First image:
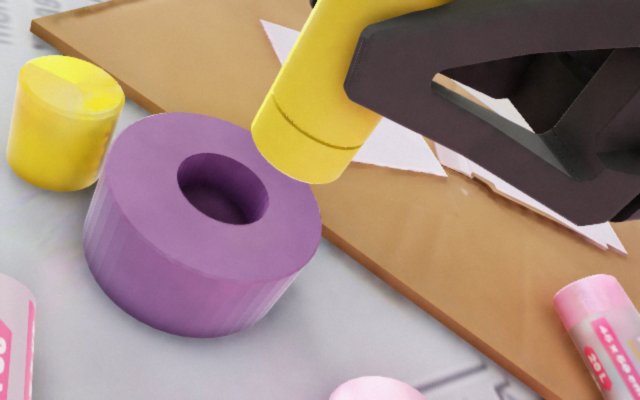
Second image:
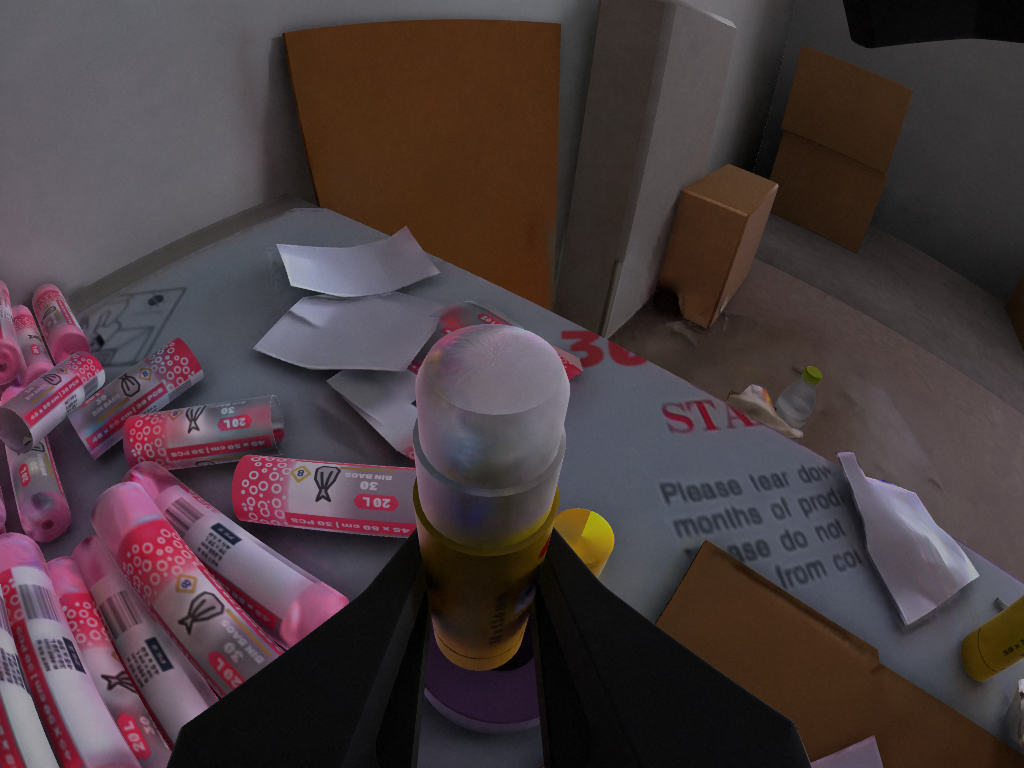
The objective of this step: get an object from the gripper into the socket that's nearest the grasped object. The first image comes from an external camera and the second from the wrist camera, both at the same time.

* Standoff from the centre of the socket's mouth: 24.7 mm
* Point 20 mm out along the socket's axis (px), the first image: (254, 134)
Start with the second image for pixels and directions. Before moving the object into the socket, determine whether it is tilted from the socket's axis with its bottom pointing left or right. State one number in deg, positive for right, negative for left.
1
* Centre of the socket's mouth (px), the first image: (225, 187)
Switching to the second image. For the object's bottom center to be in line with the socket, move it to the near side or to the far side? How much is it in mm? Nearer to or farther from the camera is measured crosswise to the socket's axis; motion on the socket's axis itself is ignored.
8.6 mm to the far side
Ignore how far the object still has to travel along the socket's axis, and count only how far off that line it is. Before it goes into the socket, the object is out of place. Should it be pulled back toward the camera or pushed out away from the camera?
Pushed out
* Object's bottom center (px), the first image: (297, 148)
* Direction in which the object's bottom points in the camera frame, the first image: [-0.48, 0.64, 0.60]
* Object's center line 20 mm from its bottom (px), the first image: (337, 84)
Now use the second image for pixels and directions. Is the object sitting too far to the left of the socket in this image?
Yes
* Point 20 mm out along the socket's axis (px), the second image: (506, 611)
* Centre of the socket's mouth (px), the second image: (501, 633)
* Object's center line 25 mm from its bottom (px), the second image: (480, 594)
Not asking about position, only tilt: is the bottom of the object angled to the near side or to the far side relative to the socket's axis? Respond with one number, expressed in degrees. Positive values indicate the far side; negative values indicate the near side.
-1
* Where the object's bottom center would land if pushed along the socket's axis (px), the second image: (476, 653)
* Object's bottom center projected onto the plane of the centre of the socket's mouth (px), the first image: (256, 212)
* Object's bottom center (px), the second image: (478, 629)
